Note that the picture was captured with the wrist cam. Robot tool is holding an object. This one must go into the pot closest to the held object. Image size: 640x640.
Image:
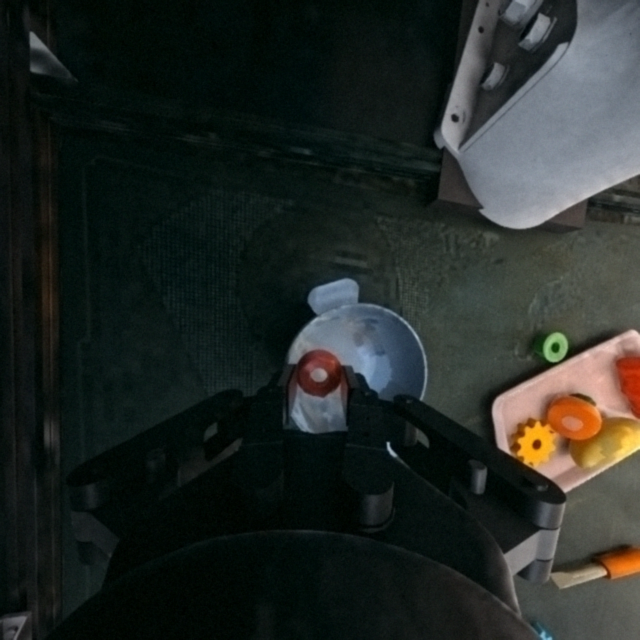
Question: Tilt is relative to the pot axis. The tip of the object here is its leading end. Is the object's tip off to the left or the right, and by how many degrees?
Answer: The right, 10°
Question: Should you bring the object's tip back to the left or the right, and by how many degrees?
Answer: The left, 10°
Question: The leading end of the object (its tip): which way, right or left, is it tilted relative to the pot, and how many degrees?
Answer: Right, 10°
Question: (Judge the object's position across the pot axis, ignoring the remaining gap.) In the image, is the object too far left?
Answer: Yes
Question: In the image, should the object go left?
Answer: No
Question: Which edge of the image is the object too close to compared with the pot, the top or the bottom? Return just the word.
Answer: top
